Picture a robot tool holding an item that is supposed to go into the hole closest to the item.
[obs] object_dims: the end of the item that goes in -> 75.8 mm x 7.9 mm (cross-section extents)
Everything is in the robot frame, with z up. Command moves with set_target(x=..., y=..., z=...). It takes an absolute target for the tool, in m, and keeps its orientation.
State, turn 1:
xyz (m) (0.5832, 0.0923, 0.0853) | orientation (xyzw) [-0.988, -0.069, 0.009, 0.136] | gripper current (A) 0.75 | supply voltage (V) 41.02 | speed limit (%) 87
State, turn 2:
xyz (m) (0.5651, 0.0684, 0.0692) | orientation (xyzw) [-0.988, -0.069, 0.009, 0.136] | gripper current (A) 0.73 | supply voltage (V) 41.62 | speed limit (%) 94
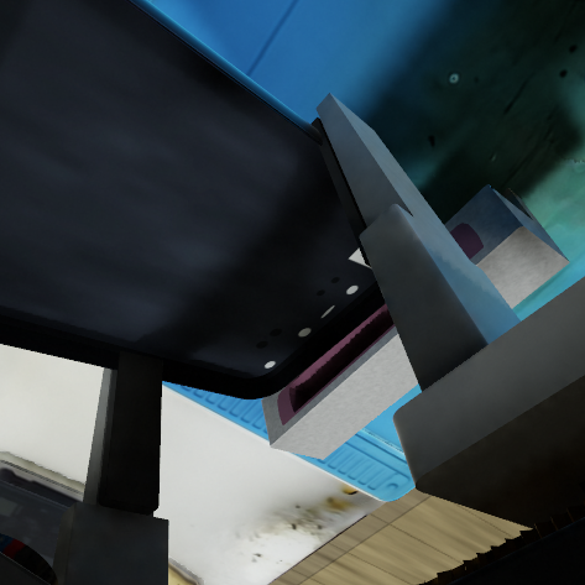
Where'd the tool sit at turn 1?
(0.5832, 0.0923, 0.0853)
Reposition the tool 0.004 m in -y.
set_target(x=0.5651, y=0.0644, z=0.0692)
